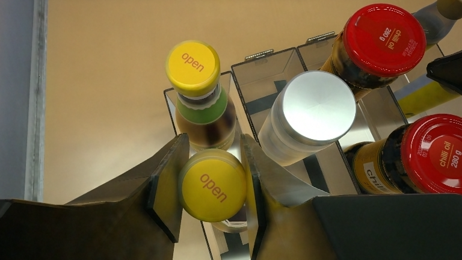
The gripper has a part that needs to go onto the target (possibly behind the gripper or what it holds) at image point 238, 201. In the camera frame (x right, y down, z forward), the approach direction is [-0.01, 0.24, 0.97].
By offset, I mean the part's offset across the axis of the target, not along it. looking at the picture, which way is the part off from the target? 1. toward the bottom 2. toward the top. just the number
2
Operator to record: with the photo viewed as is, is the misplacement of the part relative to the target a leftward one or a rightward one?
Leftward
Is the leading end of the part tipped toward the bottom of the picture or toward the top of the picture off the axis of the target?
up
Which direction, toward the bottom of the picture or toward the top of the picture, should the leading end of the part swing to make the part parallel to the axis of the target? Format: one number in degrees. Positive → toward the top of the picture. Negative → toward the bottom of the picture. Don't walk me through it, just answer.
-18
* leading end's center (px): [213, 181]
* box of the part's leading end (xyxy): [180, 148, 246, 213]
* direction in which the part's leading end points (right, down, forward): [-0.02, -0.08, 1.00]
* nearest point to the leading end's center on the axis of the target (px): [238, 201]
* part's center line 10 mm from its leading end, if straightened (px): [212, 179]
